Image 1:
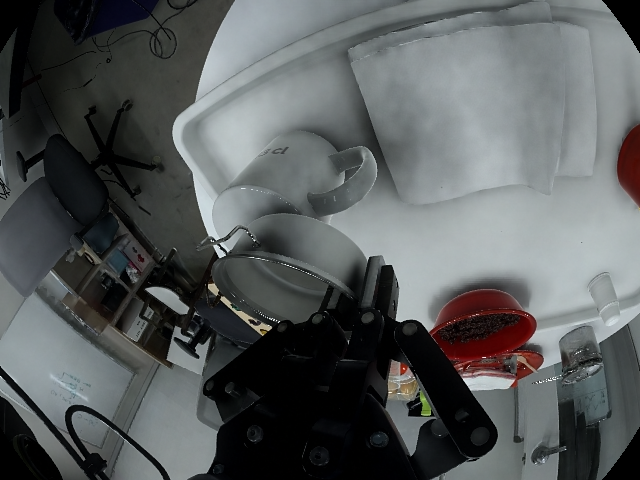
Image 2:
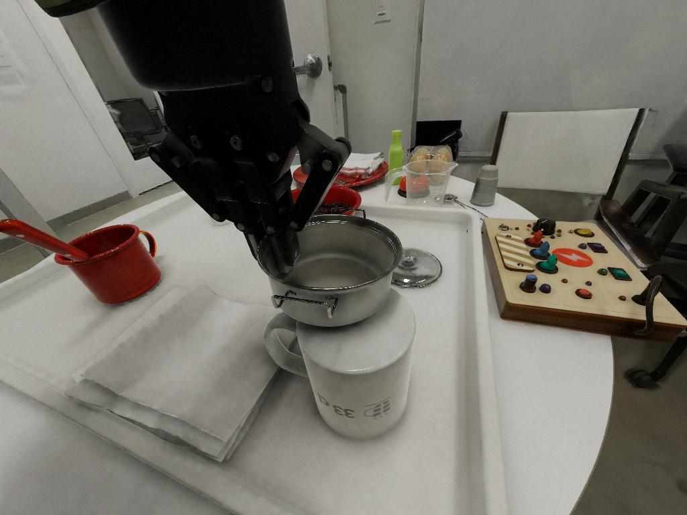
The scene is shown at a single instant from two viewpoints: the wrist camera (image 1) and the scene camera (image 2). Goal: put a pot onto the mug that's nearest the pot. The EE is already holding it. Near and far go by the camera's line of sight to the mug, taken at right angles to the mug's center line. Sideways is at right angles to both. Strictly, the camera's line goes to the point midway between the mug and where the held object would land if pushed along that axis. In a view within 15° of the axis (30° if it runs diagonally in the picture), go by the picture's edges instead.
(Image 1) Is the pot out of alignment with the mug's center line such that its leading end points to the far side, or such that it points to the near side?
near side
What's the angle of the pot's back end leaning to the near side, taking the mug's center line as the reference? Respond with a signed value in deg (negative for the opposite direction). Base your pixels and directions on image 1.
-5.2
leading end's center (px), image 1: [305, 258]
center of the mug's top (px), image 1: [261, 237]
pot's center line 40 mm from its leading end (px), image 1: [285, 310]
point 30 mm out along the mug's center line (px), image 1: [242, 269]
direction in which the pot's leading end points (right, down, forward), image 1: [0.27, -0.74, 0.62]
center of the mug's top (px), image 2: [354, 316]
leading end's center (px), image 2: [331, 286]
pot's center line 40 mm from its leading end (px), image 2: [330, 241]
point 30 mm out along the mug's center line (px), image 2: [352, 284]
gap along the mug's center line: 3.6 mm
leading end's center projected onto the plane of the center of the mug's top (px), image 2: [332, 289]
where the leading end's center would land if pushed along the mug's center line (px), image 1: [306, 255]
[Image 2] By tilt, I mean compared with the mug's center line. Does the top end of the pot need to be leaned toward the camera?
Yes
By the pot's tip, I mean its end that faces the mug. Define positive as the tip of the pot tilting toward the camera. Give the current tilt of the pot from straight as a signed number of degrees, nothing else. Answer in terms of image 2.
2.2
